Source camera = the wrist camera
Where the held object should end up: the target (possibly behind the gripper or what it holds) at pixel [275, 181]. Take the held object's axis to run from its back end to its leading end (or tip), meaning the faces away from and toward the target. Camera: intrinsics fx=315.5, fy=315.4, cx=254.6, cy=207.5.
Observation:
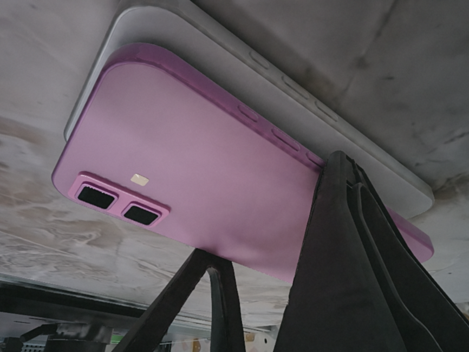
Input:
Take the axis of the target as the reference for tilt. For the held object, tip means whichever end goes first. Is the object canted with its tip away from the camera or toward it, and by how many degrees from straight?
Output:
Tip away from the camera, 6°
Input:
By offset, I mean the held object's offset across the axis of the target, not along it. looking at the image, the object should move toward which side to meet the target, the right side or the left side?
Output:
the right side
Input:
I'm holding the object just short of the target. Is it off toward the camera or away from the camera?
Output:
It's off away from the camera.
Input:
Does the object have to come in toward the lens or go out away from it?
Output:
in
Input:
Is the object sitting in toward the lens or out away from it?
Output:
out
